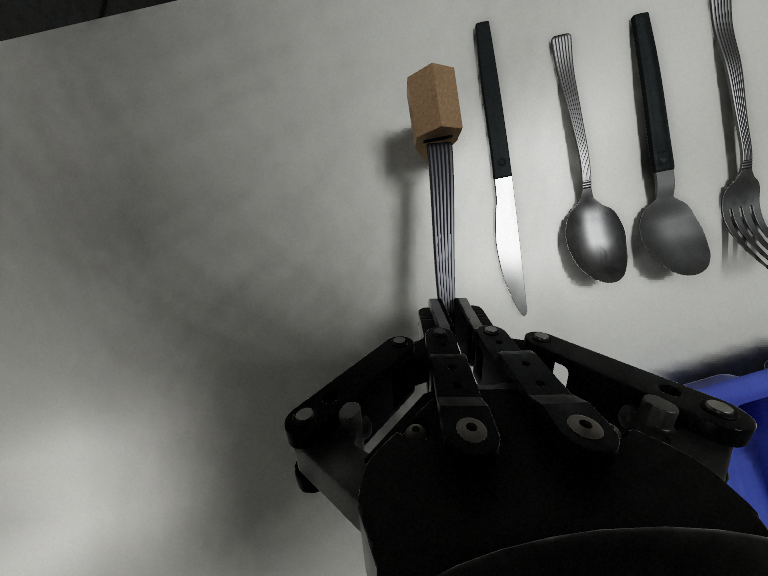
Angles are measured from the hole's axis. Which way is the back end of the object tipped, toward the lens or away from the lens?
Toward the lens
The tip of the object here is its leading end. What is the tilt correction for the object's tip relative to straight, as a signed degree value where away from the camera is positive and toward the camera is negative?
-8°
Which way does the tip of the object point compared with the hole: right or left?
Right
